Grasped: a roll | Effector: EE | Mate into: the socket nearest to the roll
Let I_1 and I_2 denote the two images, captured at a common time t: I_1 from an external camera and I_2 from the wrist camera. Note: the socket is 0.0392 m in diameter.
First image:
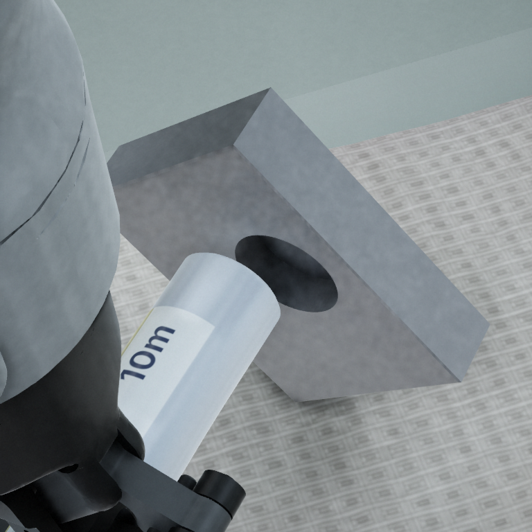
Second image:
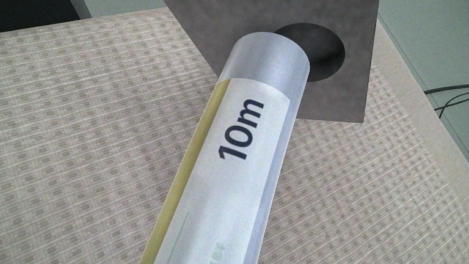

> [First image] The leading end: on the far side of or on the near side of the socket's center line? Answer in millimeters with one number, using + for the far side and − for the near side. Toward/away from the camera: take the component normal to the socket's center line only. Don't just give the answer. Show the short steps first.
The first image: leading end at (233, 287), socket at (285, 274)
The second image: leading end at (269, 63), socket at (302, 57)
Let g be the gap along the axis, d the offset away from the first image's camera, and s the offset to the right in the first image
s ≈ -13.1 mm
In the first image it looks 13.0 mm out along the axis: 0.87 g + 0.5 d + 0.01 s = 13.0
In the second image it looks -13.9 mm across the axis (right is positive): -0.69 d + 0.73 s = -13.9
Solving: g = 11.5 mm, d = 6.3 mm
=> 6.3
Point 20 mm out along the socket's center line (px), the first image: (259, 319)
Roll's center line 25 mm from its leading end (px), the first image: (197, 343)
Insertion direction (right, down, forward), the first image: [0.45, -0.74, 0.50]
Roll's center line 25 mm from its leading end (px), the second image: (254, 106)
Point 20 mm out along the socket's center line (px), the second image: (293, 89)
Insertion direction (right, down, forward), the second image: [0.32, -0.88, 0.35]
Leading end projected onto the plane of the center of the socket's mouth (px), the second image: (275, 45)
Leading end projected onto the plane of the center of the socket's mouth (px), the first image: (248, 262)
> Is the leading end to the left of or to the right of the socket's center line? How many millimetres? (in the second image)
14.2 mm left
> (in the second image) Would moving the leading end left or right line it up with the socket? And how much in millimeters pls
14.2 mm right
